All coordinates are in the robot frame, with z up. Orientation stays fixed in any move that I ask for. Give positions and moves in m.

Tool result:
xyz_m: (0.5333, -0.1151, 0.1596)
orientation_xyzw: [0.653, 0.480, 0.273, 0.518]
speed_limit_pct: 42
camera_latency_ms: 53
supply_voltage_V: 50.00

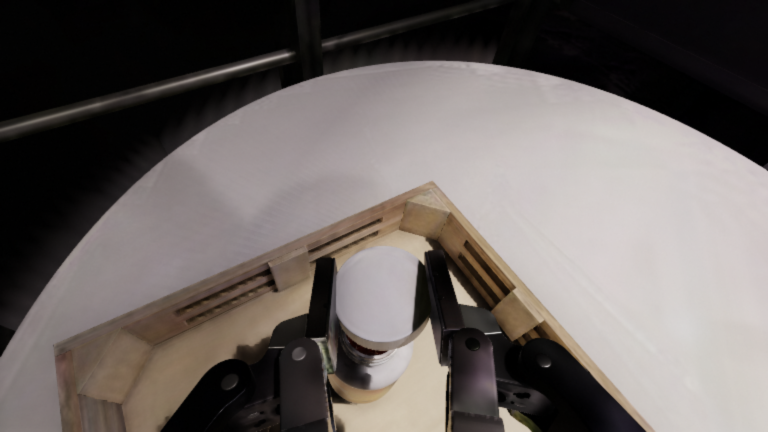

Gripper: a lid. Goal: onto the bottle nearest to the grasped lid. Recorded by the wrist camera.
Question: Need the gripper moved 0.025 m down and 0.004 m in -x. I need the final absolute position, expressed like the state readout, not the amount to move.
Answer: (0.5293, -0.1151, 0.1346)
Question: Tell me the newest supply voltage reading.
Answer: 50.00 V
